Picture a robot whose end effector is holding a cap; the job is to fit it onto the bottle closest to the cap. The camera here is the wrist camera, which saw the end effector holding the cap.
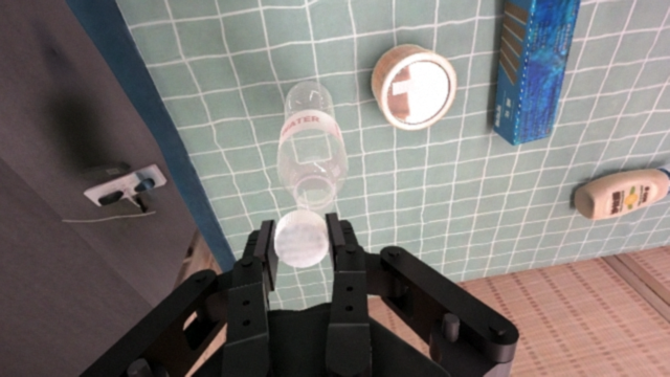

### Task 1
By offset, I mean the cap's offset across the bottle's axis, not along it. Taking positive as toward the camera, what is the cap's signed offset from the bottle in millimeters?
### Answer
+6.2 mm

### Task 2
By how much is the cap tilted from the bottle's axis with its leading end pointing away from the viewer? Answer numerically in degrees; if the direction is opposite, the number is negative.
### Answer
13

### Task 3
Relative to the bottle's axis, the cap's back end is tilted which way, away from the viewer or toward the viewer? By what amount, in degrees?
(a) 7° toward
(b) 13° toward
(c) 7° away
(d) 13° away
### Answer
b

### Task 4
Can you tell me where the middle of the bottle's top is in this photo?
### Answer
[315, 204]

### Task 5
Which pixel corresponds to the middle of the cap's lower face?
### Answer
[301, 233]

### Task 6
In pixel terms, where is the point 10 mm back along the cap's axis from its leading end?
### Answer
[301, 242]

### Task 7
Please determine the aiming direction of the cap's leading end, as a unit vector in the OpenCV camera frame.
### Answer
[-0.10, -0.36, 0.93]

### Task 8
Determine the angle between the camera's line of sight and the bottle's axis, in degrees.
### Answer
38°

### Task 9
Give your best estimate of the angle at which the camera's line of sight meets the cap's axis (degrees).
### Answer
30°

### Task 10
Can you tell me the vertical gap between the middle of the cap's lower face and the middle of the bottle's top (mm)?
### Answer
34.7 mm

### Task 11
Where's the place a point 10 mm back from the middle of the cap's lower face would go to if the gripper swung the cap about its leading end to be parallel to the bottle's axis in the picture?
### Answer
[301, 245]

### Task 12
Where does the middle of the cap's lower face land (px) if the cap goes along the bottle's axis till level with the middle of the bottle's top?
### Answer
[301, 197]
